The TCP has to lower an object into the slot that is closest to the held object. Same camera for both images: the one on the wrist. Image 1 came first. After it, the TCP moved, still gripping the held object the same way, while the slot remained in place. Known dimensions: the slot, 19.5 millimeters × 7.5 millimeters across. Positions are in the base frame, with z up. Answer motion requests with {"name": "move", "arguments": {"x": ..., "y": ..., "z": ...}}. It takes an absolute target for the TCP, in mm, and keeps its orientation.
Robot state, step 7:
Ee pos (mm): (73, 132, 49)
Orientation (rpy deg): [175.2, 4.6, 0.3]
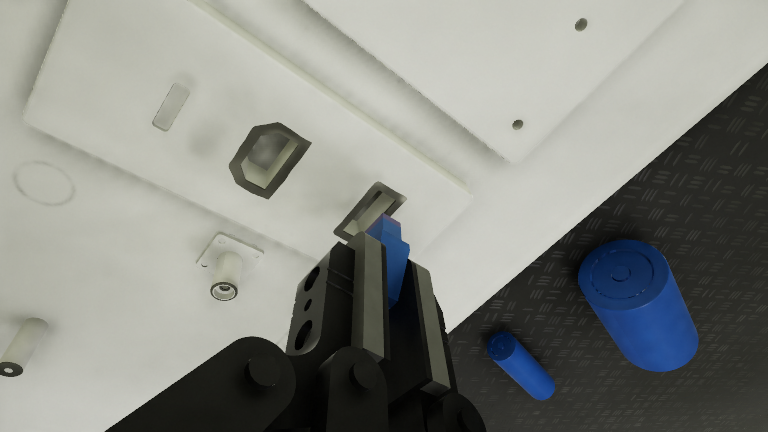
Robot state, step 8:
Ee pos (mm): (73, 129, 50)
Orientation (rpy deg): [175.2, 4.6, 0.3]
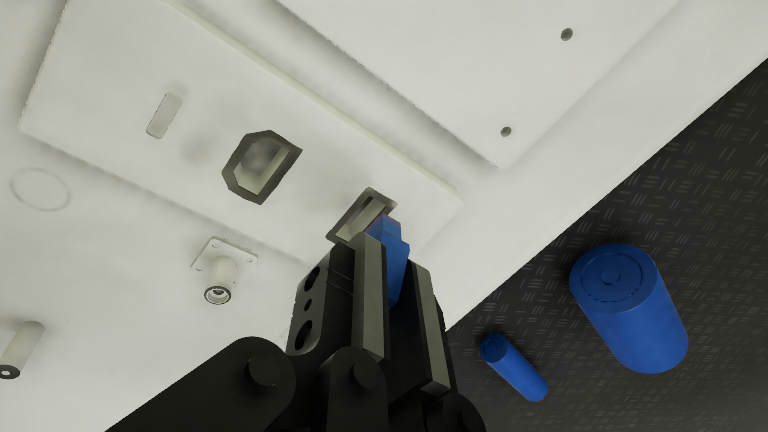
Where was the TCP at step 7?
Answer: (73, 132, 49)
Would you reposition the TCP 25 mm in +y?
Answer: {"name": "move", "arguments": {"x": 73, "y": 154, "z": 50}}
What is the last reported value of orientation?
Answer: [175.2, 4.6, 0.3]
